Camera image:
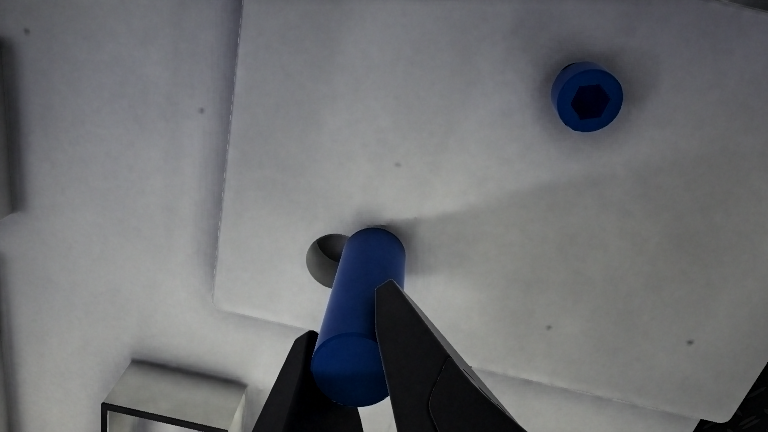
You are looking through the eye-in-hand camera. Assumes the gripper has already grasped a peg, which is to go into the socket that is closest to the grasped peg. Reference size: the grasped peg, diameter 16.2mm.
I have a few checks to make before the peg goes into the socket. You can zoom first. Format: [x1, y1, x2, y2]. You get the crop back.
[260, 122, 570, 432]
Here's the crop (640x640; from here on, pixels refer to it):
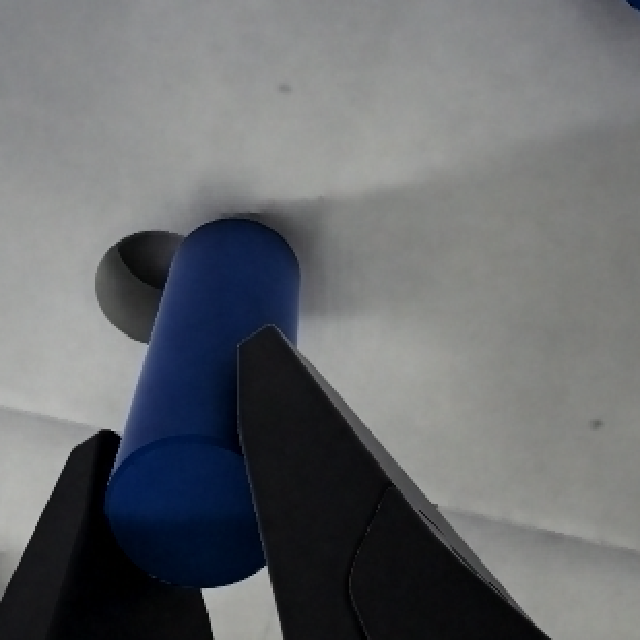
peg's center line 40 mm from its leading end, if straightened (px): (194, 484)

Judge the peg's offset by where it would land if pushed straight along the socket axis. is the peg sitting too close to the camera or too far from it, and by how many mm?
too close to the camera, 6 mm
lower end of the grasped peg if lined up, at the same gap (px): (158, 297)

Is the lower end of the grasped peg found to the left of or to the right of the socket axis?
right

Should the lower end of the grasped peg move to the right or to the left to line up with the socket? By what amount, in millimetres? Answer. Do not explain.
left, 9 mm

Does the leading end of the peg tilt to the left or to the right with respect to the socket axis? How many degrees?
0 degrees
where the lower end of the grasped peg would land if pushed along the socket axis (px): (237, 269)
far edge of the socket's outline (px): (147, 344)
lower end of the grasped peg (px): (235, 276)
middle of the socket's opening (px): (160, 290)
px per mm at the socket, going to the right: 7.8

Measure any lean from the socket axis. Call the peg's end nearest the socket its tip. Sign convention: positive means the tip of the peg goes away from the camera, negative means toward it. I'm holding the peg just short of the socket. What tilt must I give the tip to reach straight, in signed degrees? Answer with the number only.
-5

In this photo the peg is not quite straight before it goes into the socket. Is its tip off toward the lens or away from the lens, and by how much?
Away from the lens, 5°
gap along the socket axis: 2 mm
